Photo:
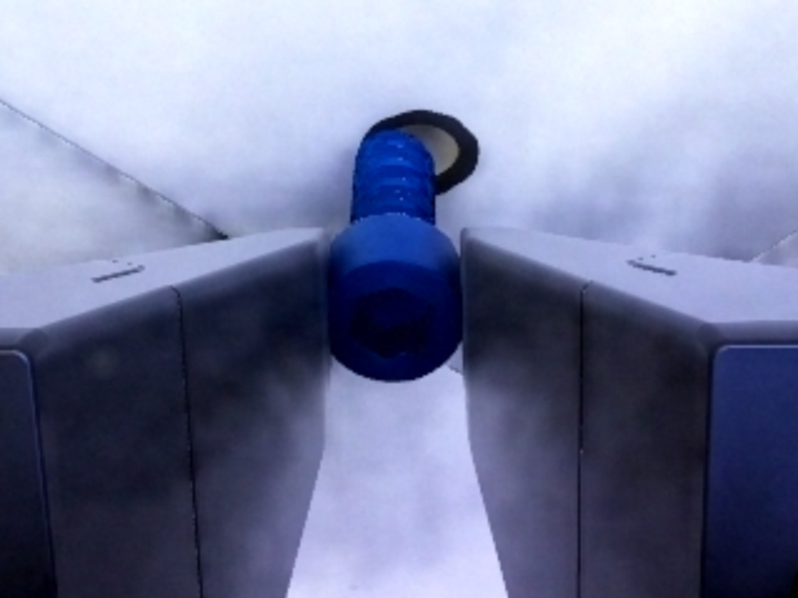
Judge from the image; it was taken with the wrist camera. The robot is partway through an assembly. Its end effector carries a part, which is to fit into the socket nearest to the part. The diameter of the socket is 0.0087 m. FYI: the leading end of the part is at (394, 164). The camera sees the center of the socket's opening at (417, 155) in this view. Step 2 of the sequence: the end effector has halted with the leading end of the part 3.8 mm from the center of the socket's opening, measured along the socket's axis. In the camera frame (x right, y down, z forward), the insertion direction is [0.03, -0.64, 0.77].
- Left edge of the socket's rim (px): (376, 155)
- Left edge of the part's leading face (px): (354, 165)
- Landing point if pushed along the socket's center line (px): (394, 139)
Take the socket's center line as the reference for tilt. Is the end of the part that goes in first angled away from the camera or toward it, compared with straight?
away
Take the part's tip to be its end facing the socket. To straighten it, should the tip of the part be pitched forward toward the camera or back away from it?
The tip should be pitched forward toward the camera.
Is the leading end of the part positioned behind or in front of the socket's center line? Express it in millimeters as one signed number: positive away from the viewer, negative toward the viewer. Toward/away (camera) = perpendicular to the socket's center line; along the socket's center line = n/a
-2.3
